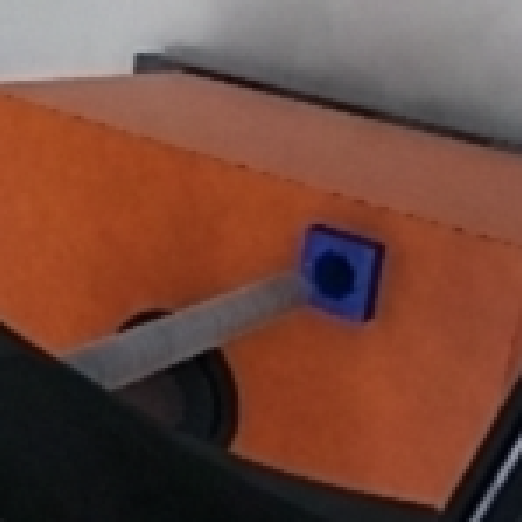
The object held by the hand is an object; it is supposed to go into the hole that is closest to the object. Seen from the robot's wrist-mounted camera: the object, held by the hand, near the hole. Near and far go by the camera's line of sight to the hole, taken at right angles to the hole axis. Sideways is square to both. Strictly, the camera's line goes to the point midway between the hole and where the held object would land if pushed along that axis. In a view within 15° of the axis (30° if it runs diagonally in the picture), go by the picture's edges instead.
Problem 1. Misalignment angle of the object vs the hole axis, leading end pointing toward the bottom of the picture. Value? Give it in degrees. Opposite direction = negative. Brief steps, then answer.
Leading end at (300, 287)
50 mm back along its center line: (144, 350)
If it were straight, that would be at (140, 349)
The difference has a component of 1.8 px toward the bottom of the picture
At about 6.11 px/mm, that's 1.8 / 6.11 = 0.3 mm
Its tail end leans asin(0.3 / 50) = 0° that way
So: 0

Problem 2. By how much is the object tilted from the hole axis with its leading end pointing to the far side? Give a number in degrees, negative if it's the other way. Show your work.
Leading end at (300, 287)
50 mm back along its center line: (144, 350)
If it were straight, that would be at (140, 349)
The difference has a component of 3.8 px to the near side
At about 4.39 px/mm, that's 3.8 / 4.39 = 0.9 mm
Its tail end leans asin(0.9 / 50) = 1° that way, so its leading end points to the far side
So: 1

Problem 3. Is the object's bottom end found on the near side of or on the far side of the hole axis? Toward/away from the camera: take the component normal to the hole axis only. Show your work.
Leading end at (300, 287), hole at (334, 275)
Gap along the axis ≈ 10.5 mm
Pushed straight in, it lands at (326, 277)
Its miss has a component of 7.5 px to the far side
Scale that way ≈ 4.0 px/mm
Offset = 7.5 / 4.0 = 1.9 mm
So: Far side

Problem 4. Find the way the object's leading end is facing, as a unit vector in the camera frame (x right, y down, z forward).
[0.49, -0.07, 0.87]
